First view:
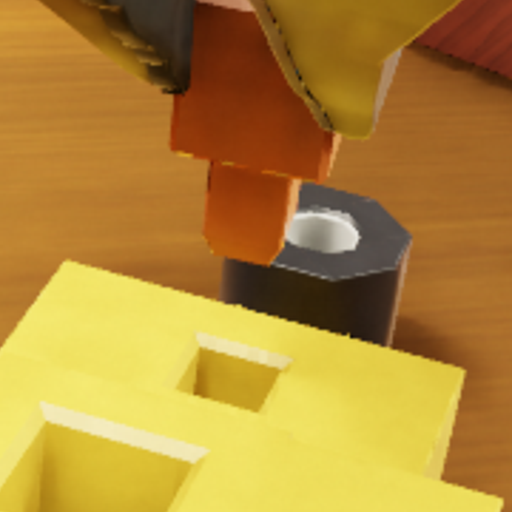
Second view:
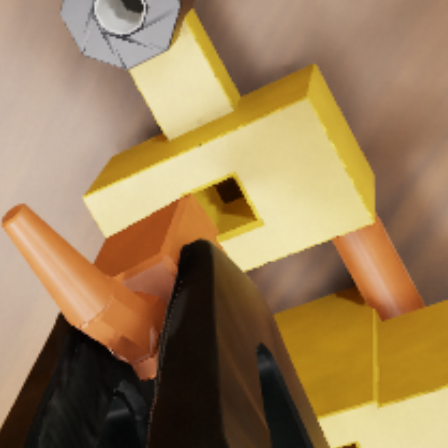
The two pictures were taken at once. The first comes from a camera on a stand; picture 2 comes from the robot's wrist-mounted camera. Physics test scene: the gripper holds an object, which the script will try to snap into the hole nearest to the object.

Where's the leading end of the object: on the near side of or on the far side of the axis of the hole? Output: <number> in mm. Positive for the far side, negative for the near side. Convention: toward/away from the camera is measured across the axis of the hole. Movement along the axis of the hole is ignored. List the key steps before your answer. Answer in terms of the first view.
The first view: leading end at (245, 246), hole at (229, 372)
The second view: leading end at (187, 214), hole at (222, 209)
Let g be the gap along the axis, d the offset away from the first view's camera, and s the offset to the right in the first view
s ≈ -0.2 mm
In the first view it looks 12.5 mm out along the axis: 0.82 g + 0.57 d = 12.5
In the second view it looks -4.8 mm across the axis (right is positive): -0.85 d + 0.53 s = -4.8
Solving: g = 11.4 mm, d = 5.5 mm
So: +5.5
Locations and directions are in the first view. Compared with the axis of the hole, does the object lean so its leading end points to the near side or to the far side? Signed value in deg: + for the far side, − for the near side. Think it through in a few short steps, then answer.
If it were straight, the object would be seen about 59° from end-on
It's seen about 56° from end-on
Its tail end leans 59 - 56 = 3° to the near side, so its leading end points to the far side
So: +3
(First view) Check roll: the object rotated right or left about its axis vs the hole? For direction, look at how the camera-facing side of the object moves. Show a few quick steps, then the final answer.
Across its leading end, its midline runs from (212, 239) to (279, 253)
Matched to the hole, that would run from (213, 237) to (278, 255)
So it's rolled about 5° right
So: Right
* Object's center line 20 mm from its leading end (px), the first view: (270, 67)
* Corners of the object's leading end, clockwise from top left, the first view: (219, 221), (285, 235), (272, 272), (204, 257)
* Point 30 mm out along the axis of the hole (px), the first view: (268, 104)
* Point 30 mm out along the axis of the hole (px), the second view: (189, 300)
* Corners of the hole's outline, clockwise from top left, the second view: (184, 196), (233, 175), (260, 223), (210, 243)
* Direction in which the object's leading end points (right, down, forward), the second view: [0.24, -0.35, 0.90]
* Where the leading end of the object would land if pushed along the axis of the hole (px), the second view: (199, 186)
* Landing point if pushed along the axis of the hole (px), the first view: (232, 341)
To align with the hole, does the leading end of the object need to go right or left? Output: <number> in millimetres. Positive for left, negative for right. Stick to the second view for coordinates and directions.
-4.9
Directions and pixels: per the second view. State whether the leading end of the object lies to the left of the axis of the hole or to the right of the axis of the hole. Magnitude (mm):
Left, 4.9 mm
